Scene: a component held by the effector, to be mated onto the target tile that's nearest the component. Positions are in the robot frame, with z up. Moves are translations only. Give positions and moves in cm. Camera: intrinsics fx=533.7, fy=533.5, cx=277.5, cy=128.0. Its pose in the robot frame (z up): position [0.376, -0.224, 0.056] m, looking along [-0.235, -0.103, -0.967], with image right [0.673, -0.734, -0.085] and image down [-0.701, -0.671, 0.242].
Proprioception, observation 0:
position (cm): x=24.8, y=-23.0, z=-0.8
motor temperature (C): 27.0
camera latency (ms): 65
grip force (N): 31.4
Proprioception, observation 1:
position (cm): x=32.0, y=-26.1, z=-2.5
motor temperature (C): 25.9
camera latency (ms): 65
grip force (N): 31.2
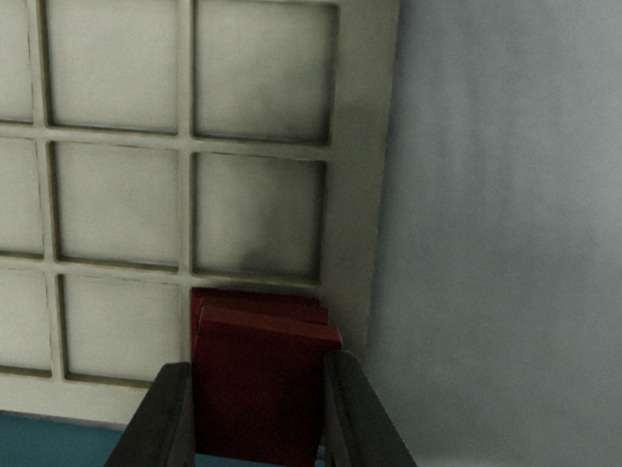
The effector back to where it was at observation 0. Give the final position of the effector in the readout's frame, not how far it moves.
x=24.8, y=-23.0, z=-0.8

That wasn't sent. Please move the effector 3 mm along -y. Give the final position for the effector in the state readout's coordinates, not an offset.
x=32.0, y=-26.4, z=-2.5

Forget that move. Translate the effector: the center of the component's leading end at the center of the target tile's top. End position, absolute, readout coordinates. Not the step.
x=31.8, y=-26.2, z=-2.9

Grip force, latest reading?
31.2 N
